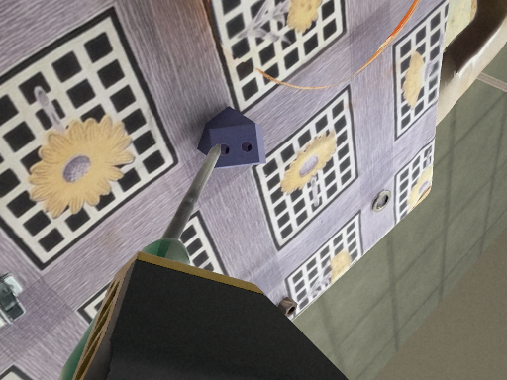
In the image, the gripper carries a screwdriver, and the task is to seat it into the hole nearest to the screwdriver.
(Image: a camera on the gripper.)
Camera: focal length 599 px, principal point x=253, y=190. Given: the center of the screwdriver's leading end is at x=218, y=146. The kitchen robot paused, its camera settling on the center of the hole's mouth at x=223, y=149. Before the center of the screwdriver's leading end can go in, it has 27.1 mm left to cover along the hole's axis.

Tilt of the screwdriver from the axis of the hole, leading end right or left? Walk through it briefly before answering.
Leading end at x=218, y=146
50 mm back along its center line: x=206, y=170
If it were straight, that would be at x=199, y=141
The difference has a component of 5.9 px right
At about 1.9 px/mm, that's 5.9 / 1.9 = 3.1 mm
Its tail end leans asin(3.1 / 50) = 4° that way, so its leading end points left
Answer: Left
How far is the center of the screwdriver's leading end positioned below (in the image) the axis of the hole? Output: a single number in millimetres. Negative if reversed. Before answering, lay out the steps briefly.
Leading end at x=218, y=146, hole at x=223, y=149
Gap along the axis ≈ 27.1 mm
Pushed straight in, it lands at x=226, y=147
Its miss has a component of 2.0 px up in the image
Scale that way ≈ 1.56 px/mm
Offset = 2.0 / 1.56 = 1.3 mm
Answer: -1.3
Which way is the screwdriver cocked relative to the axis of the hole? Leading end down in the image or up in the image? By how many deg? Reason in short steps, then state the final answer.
Leading end at x=218, y=146
50 mm back along its center line: x=206, y=170
If it were straight, that would be at x=199, y=141
The difference has a component of 28.3 px down in the image
At about 1.94 px/mm, that's 28.3 / 1.94 = 14.6 mm
Its tail end leans asin(14.6 / 50) = 17° that way, so its leading end points up in the image
Answer: 17° up
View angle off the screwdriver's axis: 16°
